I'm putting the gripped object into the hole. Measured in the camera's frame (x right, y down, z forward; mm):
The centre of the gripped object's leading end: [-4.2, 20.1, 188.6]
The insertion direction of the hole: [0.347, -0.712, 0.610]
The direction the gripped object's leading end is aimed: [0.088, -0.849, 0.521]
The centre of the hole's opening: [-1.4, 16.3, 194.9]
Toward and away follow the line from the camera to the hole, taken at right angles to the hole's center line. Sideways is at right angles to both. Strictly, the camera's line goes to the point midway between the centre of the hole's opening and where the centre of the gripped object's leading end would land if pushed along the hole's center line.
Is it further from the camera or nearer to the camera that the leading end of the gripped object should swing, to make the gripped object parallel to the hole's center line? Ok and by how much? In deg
Further, 5°
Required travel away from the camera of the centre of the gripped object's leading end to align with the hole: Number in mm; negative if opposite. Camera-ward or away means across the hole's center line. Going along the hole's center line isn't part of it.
2
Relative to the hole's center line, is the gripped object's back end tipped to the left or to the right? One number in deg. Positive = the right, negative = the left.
17
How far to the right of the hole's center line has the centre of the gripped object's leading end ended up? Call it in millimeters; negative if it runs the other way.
-1
